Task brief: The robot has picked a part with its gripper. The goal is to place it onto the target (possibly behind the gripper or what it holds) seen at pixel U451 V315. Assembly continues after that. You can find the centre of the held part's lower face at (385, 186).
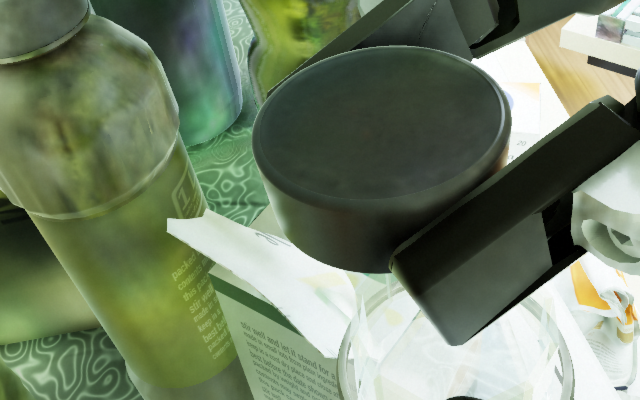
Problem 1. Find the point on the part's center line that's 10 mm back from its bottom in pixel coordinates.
(380, 141)
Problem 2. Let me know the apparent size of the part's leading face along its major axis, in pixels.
230
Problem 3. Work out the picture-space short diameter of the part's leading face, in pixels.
162
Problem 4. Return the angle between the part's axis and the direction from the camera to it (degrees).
45.5
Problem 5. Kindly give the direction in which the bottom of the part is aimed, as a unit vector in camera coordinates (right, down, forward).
[0.15, 0.69, 0.70]
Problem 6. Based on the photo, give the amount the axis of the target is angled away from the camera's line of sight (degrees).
34.8
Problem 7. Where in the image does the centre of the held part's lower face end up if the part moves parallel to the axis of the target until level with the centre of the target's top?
(391, 238)
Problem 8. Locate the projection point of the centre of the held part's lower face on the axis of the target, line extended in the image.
(450, 264)
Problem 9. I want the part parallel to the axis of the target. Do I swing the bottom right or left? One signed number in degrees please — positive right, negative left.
-0.5
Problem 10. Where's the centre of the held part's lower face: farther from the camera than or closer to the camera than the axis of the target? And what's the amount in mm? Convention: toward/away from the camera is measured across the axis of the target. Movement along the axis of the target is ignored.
17.3 mm farther
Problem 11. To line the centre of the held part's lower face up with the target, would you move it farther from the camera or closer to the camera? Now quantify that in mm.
17.3 mm closer
